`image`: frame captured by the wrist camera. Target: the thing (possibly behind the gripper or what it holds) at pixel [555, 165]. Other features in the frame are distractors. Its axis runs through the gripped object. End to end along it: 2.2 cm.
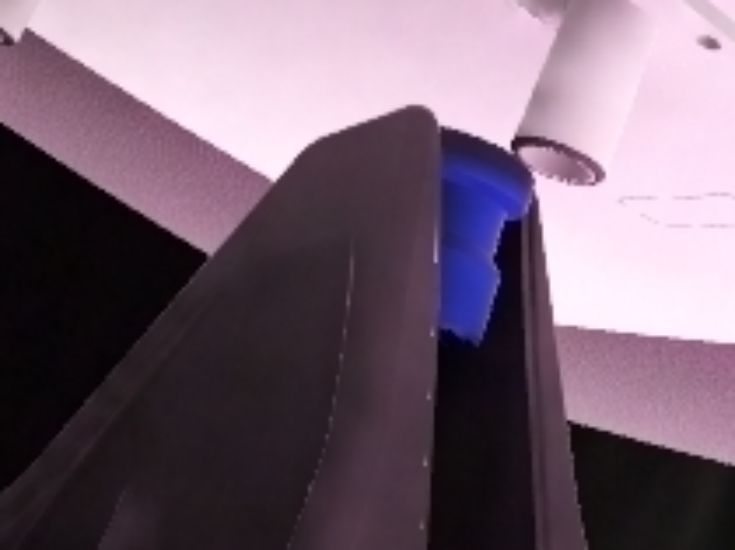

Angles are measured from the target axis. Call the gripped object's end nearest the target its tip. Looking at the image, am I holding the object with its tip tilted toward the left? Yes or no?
Yes

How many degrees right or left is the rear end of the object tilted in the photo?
5° right.

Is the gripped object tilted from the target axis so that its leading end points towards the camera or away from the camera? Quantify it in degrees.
Away, 1°

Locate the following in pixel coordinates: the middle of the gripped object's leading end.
(457, 155)

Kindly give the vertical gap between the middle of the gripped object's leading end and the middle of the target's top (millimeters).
2.5 mm

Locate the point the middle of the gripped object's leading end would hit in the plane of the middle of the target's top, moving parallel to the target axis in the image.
(468, 129)

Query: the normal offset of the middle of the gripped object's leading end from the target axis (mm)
7.9 mm
